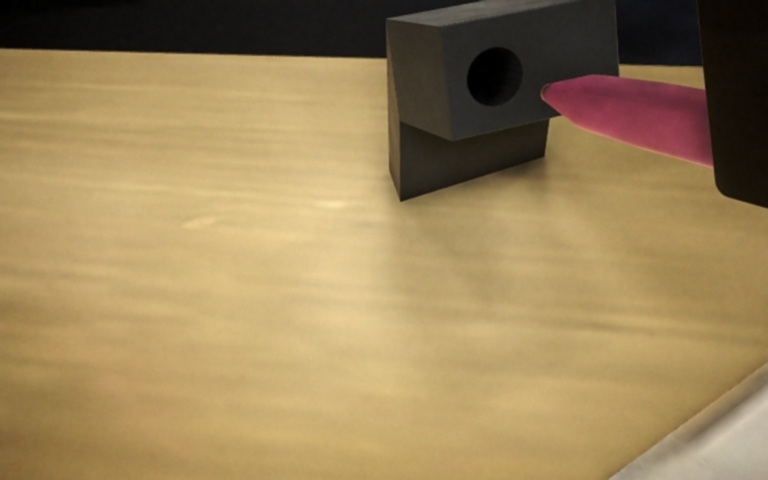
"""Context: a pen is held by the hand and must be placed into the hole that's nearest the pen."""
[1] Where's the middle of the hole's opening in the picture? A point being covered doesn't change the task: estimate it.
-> [495, 76]
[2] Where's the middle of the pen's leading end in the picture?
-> [546, 92]
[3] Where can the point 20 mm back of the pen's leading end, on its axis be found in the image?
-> [616, 107]
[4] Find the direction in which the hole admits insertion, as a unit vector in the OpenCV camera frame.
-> [-0.36, -0.25, 0.90]
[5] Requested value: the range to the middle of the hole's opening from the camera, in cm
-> 19.8 cm
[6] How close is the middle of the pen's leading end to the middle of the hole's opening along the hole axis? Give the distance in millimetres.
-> 20 mm
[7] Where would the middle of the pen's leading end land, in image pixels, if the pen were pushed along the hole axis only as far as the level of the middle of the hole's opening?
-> [493, 79]
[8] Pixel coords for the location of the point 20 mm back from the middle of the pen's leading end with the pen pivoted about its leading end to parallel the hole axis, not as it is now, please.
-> [609, 107]
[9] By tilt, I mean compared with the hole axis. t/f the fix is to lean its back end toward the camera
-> true
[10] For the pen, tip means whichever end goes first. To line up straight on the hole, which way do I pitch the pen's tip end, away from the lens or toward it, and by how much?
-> Away from the lens, 4°
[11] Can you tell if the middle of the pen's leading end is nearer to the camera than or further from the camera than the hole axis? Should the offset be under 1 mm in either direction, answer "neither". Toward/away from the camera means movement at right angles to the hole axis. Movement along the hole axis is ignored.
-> neither
